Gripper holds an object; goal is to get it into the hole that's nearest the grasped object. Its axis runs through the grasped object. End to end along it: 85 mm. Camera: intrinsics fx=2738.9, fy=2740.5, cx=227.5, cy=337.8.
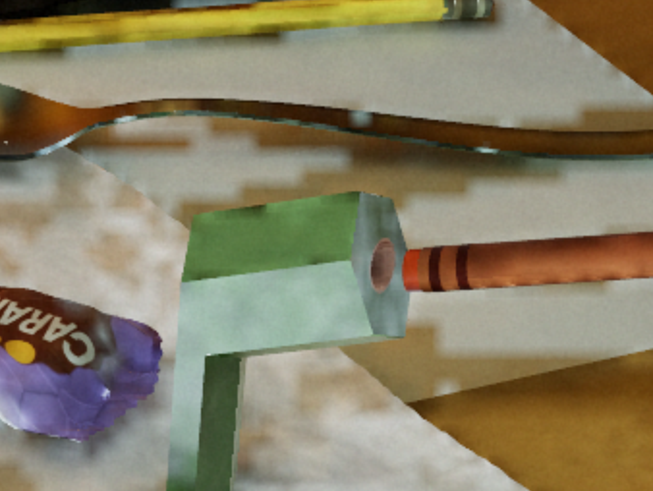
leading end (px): (406, 271)
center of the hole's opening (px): (382, 265)
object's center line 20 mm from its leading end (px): (515, 263)
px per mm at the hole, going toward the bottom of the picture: 5.5
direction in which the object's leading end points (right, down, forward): [-0.97, 0.06, 0.24]
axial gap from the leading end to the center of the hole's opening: 4.3 mm
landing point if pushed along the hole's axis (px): (384, 274)

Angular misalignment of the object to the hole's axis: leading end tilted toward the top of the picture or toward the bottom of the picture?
up

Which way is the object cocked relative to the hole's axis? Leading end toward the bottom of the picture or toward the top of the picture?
up

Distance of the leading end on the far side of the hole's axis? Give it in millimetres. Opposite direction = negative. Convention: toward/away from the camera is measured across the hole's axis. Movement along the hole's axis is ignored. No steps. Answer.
0.3

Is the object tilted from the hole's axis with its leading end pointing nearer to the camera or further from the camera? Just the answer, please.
nearer

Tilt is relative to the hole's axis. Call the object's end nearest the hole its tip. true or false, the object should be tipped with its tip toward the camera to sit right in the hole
false
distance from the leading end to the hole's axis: 1.7 mm
